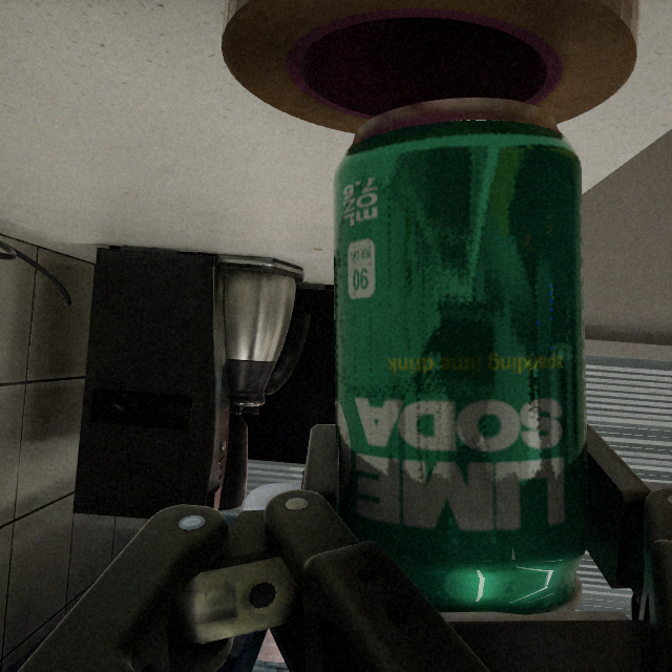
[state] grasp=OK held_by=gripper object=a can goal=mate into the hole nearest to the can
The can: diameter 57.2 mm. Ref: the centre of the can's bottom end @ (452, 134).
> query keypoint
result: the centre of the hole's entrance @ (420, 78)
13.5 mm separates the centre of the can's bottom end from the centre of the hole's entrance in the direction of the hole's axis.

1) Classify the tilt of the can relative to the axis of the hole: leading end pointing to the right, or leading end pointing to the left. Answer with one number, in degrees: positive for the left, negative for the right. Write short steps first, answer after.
Leading end at (452, 134)
50 mm back along its center line: (455, 344)
If it were straight, that would be at (436, 343)
The difference has a component of 19.2 px to the right
At about 4.29 px/mm, that's 19.2 / 4.29 = 4.5 mm
Its rear end leans asin(4.5 / 50) = 5° that way, so its leading end points to the left
So: +5
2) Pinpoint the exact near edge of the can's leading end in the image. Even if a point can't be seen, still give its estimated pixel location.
(458, 96)
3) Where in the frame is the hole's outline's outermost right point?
(544, 82)
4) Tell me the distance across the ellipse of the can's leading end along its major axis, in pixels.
203
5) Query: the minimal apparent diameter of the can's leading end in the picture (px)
66
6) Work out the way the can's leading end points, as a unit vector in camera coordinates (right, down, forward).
[-0.01, -1.00, 0.02]
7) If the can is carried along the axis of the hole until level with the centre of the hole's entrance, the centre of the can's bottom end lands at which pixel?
(456, 78)
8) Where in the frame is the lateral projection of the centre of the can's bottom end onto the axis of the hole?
(416, 134)
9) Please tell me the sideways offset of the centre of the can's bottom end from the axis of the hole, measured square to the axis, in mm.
8.6
